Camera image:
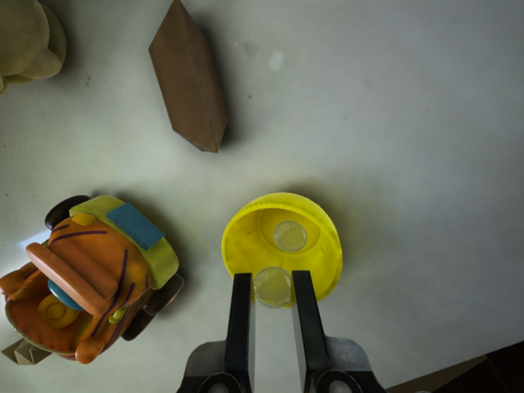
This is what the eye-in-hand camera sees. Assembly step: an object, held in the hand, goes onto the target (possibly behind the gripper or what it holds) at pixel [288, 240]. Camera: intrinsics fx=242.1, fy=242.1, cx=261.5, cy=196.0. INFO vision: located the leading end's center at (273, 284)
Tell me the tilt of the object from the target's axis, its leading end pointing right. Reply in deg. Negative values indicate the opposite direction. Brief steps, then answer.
Leading end at (273, 284)
10 mm back along its center line: (274, 298)
If it were straight, that would be at (268, 300)
The difference has a component of 5.2 px right
At about 2.45 px/mm, that's 5.2 / 2.45 = 2.1 mm
Its back end leans asin(2.1 / 10) = 12° that way, so its leading end points left
Answer: -12

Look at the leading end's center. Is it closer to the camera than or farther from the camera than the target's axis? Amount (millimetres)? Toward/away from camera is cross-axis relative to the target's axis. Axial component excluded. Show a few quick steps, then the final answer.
Leading end at (273, 284), target at (288, 240)
Gap along the axis ≈ 32.9 mm
Pushed straight on, it lands at (286, 245)
Its miss has a component of 5.4 px farther from the camera
Scale that way ≈ 1.48 px/mm
Offset = 5.4 / 1.48 = 3.6 mm
Answer: 3.6 mm farther
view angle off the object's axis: 35 deg
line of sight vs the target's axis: 32 deg
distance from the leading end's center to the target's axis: 3.7 mm
